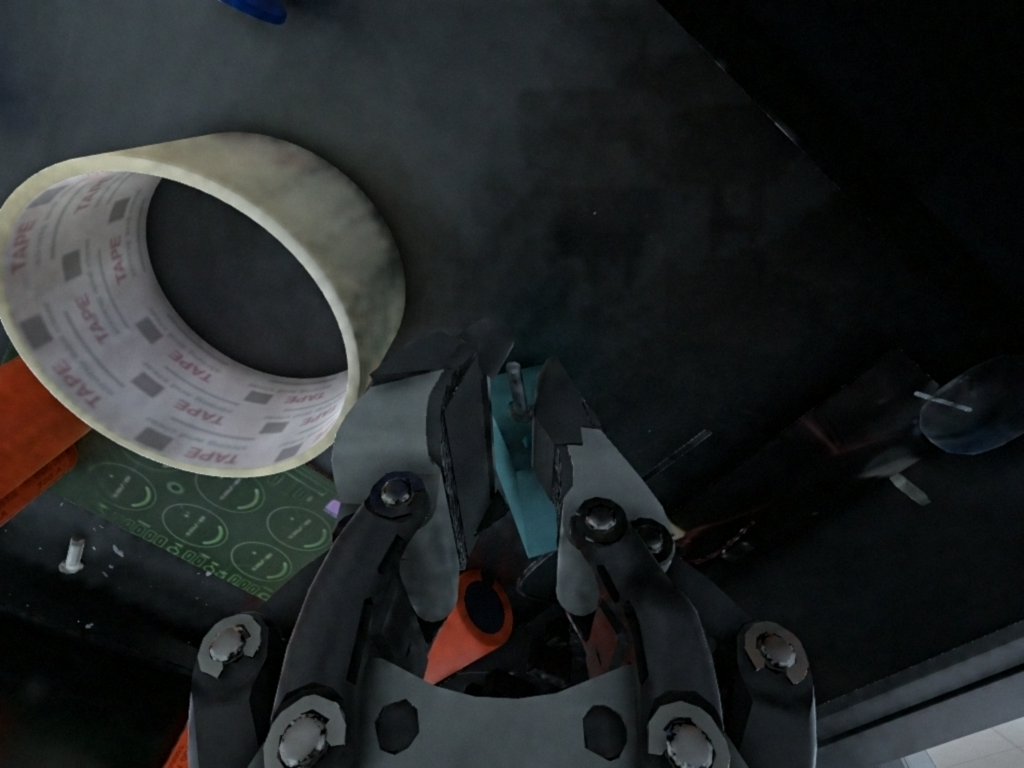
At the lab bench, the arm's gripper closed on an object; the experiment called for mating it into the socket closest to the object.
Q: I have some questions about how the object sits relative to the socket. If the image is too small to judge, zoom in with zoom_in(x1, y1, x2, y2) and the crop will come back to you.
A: zoom_in(430, 300, 620, 490)
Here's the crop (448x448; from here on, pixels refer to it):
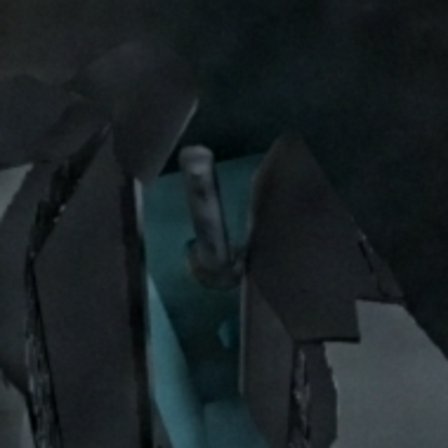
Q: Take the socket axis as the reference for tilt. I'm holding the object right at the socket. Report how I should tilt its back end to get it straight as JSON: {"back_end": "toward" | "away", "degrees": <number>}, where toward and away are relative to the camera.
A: {"back_end": "away", "degrees": 20}
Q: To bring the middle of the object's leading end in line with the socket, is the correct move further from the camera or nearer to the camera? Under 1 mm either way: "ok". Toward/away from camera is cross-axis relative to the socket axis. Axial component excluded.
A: nearer
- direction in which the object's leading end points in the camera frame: [0.13, 0.61, 0.78]
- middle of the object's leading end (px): (218, 268)
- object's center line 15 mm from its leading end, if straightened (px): (205, 161)
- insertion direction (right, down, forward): [0.11, 0.85, 0.52]
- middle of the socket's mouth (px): (256, 334)
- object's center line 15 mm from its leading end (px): (202, 192)
